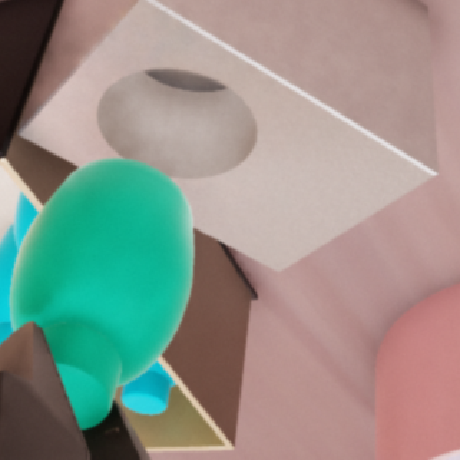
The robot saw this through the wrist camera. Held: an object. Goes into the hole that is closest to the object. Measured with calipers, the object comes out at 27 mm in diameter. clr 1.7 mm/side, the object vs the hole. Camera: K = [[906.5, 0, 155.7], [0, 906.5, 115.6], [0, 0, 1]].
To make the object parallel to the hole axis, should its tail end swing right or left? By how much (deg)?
3° right
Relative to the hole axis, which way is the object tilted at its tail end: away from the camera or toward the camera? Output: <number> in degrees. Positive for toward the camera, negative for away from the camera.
15
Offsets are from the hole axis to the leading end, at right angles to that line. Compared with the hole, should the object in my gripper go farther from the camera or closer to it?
It should go farther from the camera.
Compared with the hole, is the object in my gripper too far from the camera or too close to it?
It's too close to the camera.
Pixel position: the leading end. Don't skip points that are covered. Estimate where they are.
(126, 211)
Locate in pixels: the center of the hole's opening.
(176, 127)
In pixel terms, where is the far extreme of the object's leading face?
(114, 261)
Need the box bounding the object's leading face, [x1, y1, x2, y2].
[59, 154, 194, 264]
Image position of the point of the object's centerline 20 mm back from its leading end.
(98, 291)
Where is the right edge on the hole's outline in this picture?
(255, 144)
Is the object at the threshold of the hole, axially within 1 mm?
No
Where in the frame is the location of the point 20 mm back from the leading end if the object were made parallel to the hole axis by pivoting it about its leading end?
(102, 314)
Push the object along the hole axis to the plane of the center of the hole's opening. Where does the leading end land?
(149, 111)
